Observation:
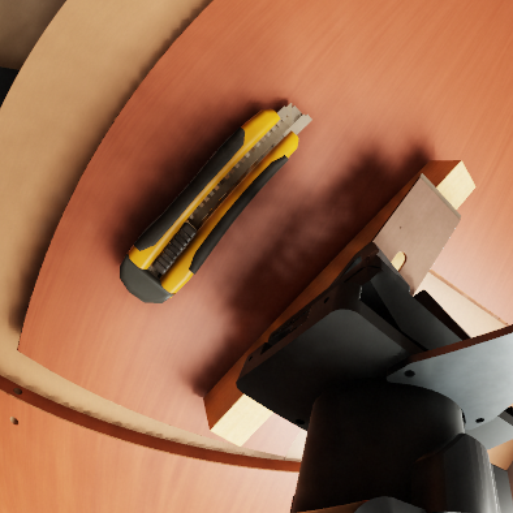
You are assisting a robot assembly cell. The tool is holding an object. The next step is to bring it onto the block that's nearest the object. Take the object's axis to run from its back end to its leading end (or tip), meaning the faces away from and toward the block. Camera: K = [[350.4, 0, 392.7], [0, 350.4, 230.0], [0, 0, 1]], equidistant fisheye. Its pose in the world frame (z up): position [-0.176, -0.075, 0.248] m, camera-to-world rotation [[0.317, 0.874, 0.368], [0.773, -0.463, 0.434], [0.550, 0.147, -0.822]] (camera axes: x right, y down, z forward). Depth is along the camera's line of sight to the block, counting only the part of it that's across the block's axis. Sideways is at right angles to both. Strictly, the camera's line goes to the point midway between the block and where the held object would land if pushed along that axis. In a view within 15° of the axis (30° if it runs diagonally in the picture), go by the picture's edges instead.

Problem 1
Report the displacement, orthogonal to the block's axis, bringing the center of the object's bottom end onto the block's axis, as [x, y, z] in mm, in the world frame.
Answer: [9.5, -7.7, 0.0]

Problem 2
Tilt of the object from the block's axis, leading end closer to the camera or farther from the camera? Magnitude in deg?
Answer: 11° farther

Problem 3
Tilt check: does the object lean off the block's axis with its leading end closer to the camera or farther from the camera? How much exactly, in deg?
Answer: 11° farther

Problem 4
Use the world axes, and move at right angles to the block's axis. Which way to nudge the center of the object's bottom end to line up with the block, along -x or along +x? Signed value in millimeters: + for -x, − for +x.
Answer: -10

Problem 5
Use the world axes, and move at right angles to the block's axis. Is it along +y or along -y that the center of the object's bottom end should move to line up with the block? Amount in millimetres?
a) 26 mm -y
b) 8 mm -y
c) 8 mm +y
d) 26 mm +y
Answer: b

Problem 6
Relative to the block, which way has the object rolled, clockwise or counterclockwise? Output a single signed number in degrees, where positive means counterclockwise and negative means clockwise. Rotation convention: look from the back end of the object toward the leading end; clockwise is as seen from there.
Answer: 4

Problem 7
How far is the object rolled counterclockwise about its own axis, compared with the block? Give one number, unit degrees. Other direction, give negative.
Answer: 4

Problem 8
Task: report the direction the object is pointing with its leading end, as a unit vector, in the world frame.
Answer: [0.24, -0.05, -0.97]

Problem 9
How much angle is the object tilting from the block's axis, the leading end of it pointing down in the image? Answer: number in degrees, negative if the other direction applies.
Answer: 9

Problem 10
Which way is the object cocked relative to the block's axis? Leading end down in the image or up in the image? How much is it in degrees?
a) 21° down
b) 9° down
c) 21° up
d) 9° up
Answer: b

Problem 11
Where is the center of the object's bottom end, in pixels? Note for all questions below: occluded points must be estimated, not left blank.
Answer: (374, 294)

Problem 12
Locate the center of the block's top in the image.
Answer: (353, 302)

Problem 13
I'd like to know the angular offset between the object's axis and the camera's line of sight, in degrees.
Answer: 27

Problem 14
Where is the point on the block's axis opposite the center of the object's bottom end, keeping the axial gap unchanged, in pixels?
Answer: (369, 313)

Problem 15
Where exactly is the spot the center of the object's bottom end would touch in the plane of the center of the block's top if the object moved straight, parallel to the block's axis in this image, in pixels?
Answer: (357, 284)
